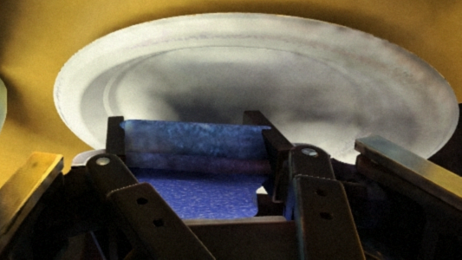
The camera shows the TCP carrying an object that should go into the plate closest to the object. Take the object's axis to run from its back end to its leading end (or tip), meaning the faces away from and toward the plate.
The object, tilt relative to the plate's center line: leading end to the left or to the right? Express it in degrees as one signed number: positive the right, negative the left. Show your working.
Leading end at [191, 160]
20 mm back along its center line: [191, 200]
If it were straight, that would be at [187, 199]
The difference has a component of 4.1 px to the right
At about 2.07 px/mm, that's 4.1 / 2.07 = 2.0 mm
Its back end leans asin(2.0 / 20) = 6° that way, so its leading end points to the left
Answer: -6
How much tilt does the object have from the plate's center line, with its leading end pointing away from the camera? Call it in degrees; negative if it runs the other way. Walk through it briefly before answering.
Leading end at [191, 160]
20 mm back along its center line: [191, 200]
If it were straight, that would be at [187, 199]
The difference has a component of 0.6 px further from the camera
At about 0.55 px/mm, that's 0.6 / 0.55 = 1.1 mm
Its back end leans asin(1.1 / 20) = 3° that way, so its leading end points nearer to the camera
Answer: -3
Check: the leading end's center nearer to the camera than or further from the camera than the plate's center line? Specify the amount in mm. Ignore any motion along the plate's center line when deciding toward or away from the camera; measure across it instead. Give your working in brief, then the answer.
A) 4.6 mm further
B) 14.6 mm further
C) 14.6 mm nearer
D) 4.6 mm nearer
Leading end at [191, 160], plate at [228, 139]
Gap along the axis ≈ 7.3 mm
Pushed straight in, it lands at [192, 147]
Its miss has a component of 11.4 px further from the camera
Scale that way ≈ 0.78 px/mm
Offset = 11.4 / 0.78 = 14.6 mm
Answer: B
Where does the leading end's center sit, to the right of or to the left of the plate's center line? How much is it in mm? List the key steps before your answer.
Leading end at [191, 160], plate at [228, 139]
Gap along the axis ≈ 7.3 mm
Pushed straight in, it lands at [192, 147]
Its miss has a component of 34.9 px to the left
Scale that way ≈ 2.01 px/mm
Offset = 34.9 / 2.01 = 17.4 mm
Answer: Left, 17.4 mm
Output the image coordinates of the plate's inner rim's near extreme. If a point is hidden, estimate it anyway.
[243, 47]
